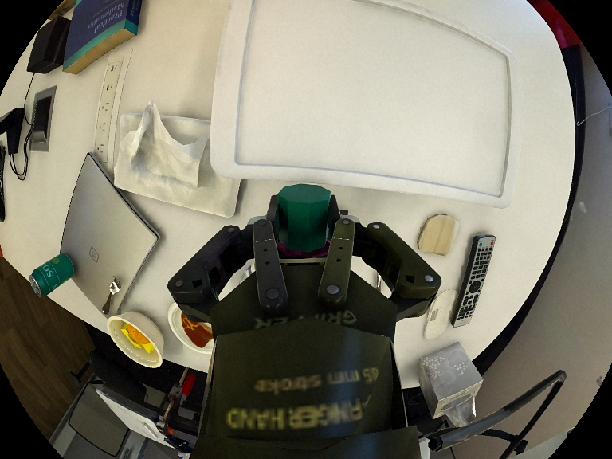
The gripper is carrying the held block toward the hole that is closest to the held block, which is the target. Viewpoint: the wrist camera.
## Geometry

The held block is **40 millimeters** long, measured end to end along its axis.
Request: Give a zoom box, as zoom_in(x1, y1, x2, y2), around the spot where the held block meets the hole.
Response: zoom_in(240, 170, 350, 280)
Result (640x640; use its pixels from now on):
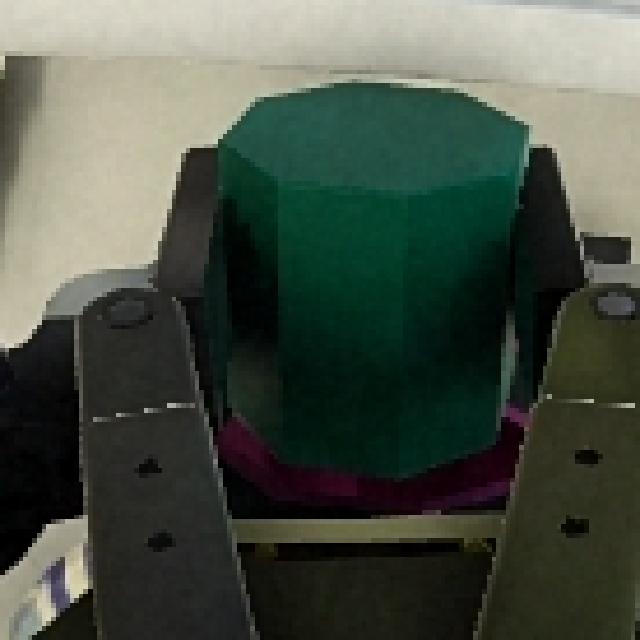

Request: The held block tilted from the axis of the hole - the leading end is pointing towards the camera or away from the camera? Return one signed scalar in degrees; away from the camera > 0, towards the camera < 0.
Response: 11.5

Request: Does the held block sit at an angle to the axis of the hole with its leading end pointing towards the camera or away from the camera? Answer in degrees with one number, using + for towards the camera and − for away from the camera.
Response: -11.5

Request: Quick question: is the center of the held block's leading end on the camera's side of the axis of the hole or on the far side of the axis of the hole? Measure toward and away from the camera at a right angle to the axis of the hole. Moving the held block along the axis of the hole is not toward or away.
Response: Camera's side

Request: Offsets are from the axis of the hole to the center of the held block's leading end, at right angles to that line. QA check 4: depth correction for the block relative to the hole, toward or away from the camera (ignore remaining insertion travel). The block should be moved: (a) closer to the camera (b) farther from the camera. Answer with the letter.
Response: b
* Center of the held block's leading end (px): [372, 398]
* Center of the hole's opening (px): [385, 438]
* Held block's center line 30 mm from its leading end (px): [376, 201]
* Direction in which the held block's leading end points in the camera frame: [-0.02, 0.86, 0.51]

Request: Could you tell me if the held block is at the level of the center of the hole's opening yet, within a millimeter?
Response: No
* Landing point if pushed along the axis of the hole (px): [371, 449]
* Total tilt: 11.5°
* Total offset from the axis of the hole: 4.4 mm
